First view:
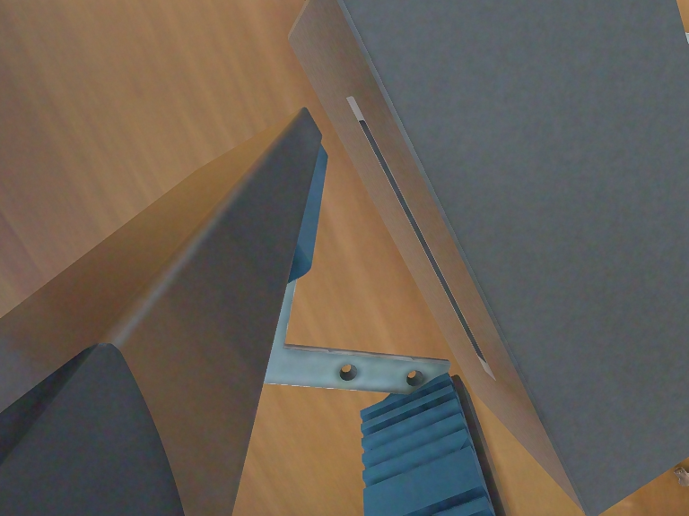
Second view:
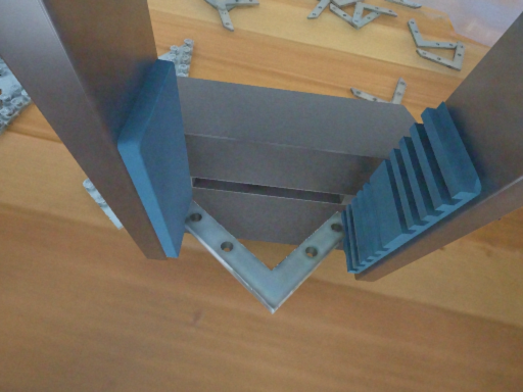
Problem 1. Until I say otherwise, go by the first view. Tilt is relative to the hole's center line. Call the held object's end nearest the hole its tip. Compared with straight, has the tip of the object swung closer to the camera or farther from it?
closer
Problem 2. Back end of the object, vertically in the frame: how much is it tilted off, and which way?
4°, down
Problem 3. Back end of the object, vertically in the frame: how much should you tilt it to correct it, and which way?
4°, up
